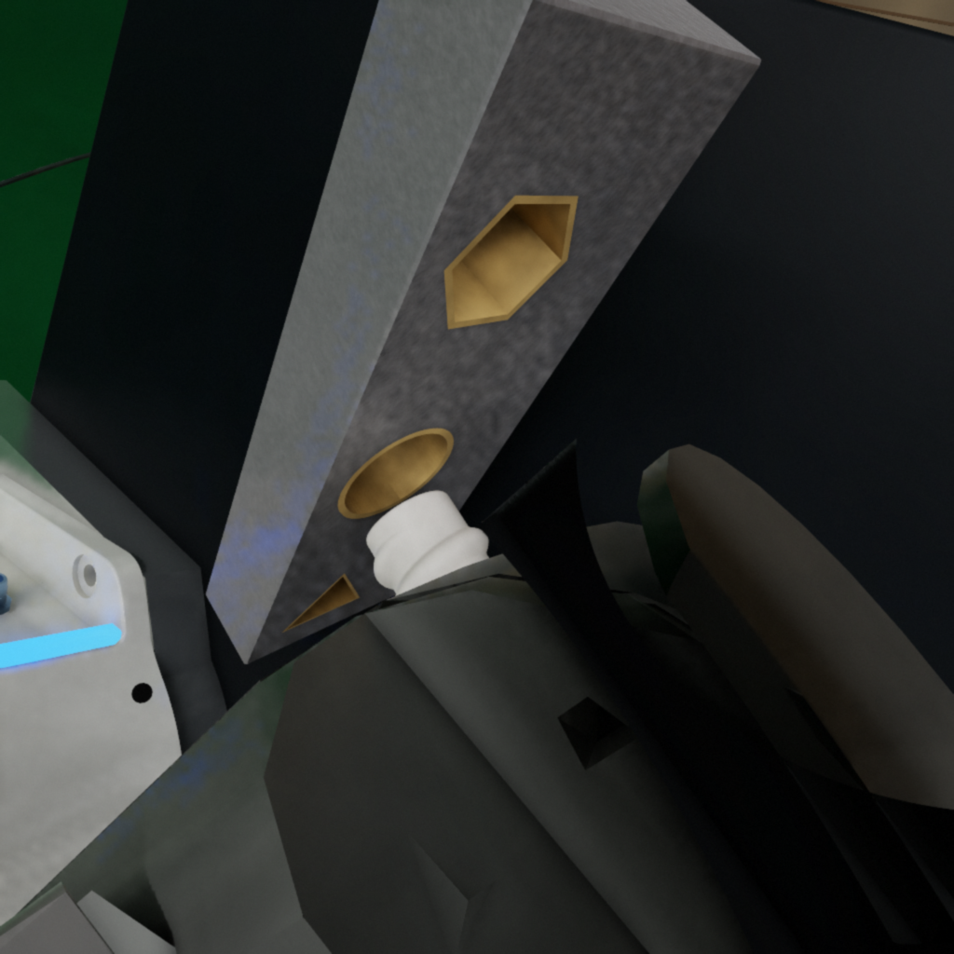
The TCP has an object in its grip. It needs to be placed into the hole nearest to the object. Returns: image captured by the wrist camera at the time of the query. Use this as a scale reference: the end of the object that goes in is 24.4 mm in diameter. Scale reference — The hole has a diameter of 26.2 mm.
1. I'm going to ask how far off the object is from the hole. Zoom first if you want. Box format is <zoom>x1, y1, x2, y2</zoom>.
<zoom>290, 410, 510, 630</zoom>
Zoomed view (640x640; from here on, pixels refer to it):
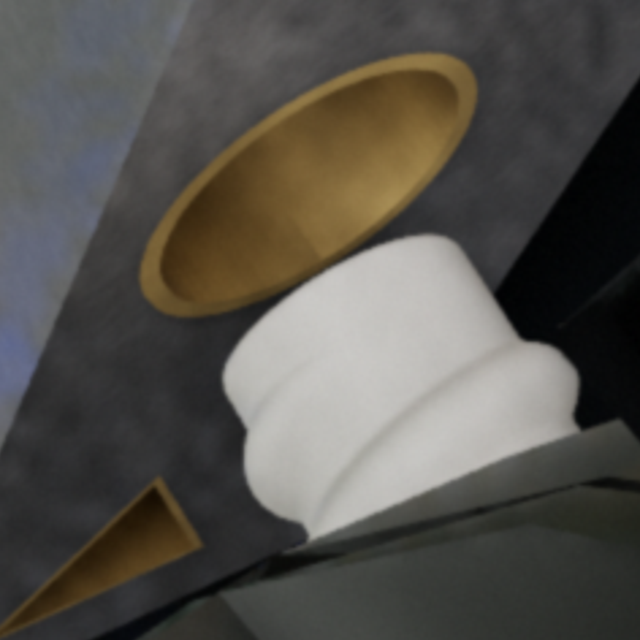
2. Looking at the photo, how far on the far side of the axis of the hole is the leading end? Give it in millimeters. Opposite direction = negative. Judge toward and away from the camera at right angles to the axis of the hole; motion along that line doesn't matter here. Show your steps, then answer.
Leading end at (341, 315), hole at (313, 189)
Gap along the axis ≈ 9.4 mm
Pushed straight in, it lands at (273, 219)
Its miss has a component of 1.3 px away from the camera
Scale that way ≈ 5.29 px/mm
Offset = 1.3 / 5.29 = 0.2 mm
=> 0.2
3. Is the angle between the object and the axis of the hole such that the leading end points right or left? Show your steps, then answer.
Leading end at (341, 315)
10 mm back along its center line: (411, 427)
If it were straight, that would be at (417, 423)
The difference has a component of 7.7 px left
At about 14.1 px/mm, that's 7.7 / 14.1 = 0.5 mm
Its back end leans asin(0.5 / 10) = 3° that way, so its leading end points right
=> right
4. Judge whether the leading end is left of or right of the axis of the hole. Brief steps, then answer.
Leading end at (341, 315), hole at (313, 189)
Gap along the axis ≈ 9.4 mm
Pushed straight in, it lands at (273, 219)
Its miss has a component of 49.8 px left
Scale that way ≈ 13.47 px/mm
Offset = 49.8 / 13.47 = 3.7 mm
=> left
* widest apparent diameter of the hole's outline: 351 px
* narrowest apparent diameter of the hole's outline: 139 px
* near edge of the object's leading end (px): (311, 275)
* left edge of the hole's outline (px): (168, 291)
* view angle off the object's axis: 70°
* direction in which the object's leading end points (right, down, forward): [-0.53, -0.78, 0.34]
